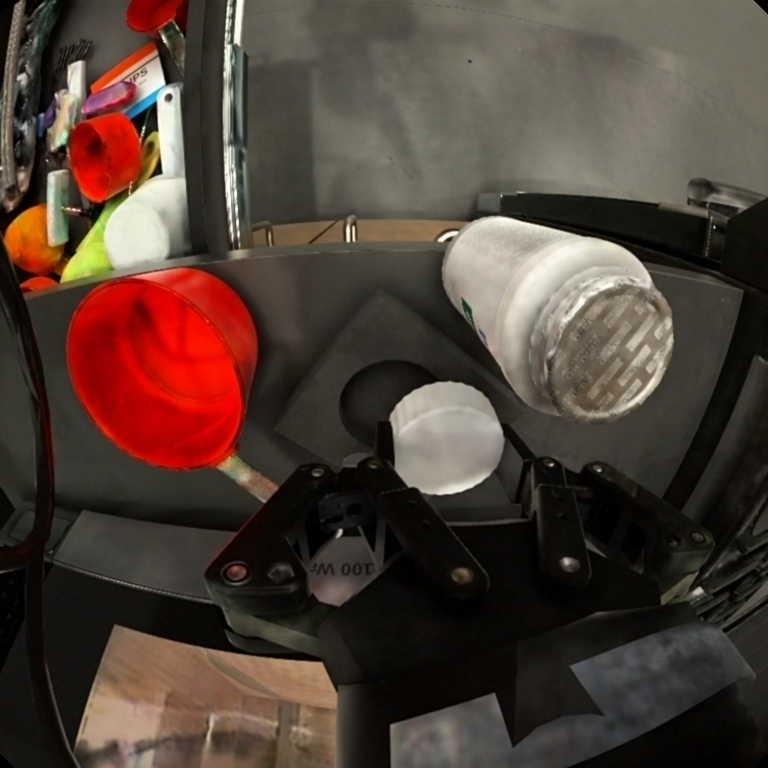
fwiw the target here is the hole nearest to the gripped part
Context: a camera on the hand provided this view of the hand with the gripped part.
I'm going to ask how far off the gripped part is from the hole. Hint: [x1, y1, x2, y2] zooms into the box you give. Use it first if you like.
[280, 240, 570, 530]
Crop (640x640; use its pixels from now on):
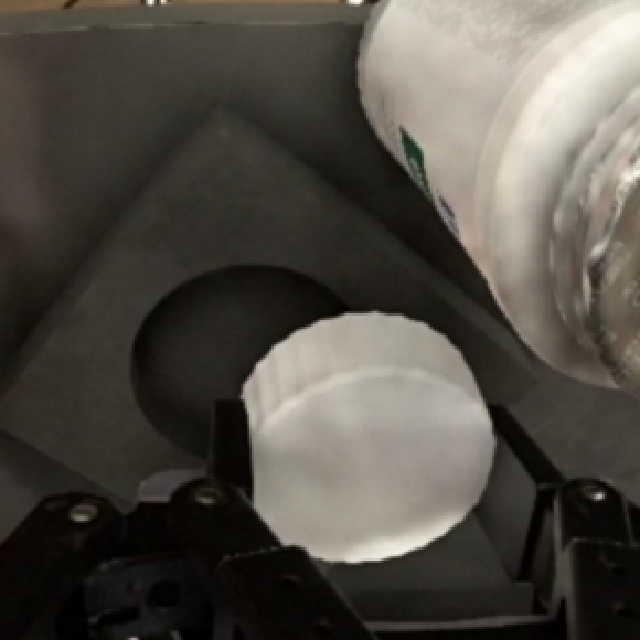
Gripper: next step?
Shift the gripped part 21 mm left and 8 mm to the near side. Then guide it straight in.
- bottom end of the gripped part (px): (357, 417)
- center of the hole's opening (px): (249, 372)
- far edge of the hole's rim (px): (271, 462)
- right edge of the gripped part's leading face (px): (475, 392)
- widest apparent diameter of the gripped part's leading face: 242 px
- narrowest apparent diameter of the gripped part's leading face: 189 px
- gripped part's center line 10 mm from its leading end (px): (364, 447)
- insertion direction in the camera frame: [-0.04, -0.49, 0.87]
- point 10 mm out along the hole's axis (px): (252, 398)
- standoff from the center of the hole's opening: 13 mm
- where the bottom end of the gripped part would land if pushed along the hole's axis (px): (347, 383)
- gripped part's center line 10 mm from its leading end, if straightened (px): (365, 446)
